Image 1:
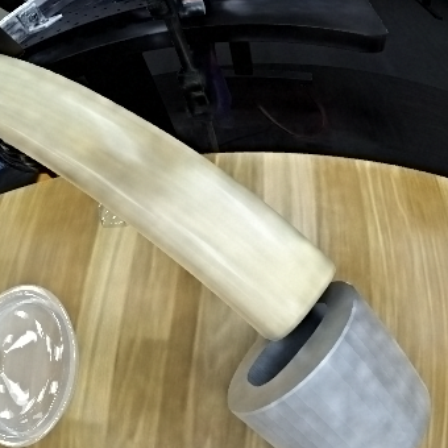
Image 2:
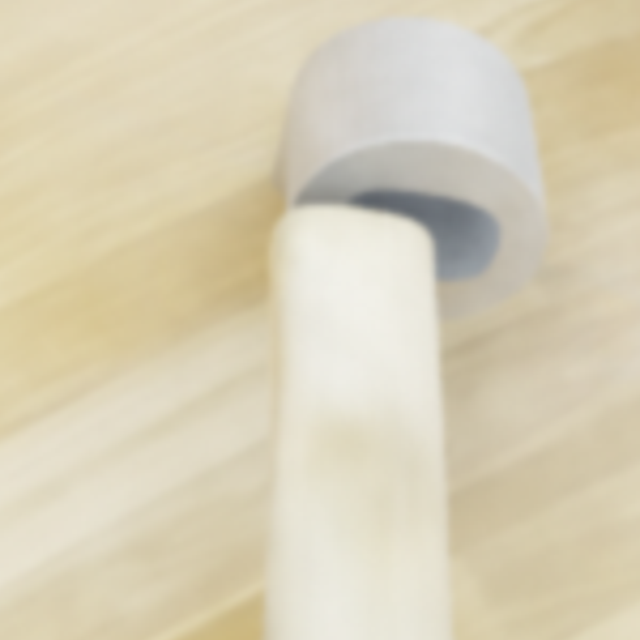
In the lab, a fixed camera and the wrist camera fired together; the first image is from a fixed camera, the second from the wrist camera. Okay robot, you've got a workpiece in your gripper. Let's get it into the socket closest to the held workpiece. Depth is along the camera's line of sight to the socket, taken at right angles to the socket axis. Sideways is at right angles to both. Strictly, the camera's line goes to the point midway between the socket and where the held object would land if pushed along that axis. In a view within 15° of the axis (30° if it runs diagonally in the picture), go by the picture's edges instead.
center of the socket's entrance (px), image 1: (285, 342)
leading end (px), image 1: (303, 304)
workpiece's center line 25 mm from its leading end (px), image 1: (232, 241)
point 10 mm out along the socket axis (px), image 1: (258, 316)
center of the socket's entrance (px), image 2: (417, 236)
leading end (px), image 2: (350, 242)
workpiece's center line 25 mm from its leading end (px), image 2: (353, 347)
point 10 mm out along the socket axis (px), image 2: (419, 273)
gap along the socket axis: 2.2 mm
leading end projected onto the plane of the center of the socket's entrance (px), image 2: (350, 234)
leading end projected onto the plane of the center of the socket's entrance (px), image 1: (308, 310)

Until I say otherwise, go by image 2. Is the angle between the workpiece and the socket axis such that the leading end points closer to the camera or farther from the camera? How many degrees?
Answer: 3° closer

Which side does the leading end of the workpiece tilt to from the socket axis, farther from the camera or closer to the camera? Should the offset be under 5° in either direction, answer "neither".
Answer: neither
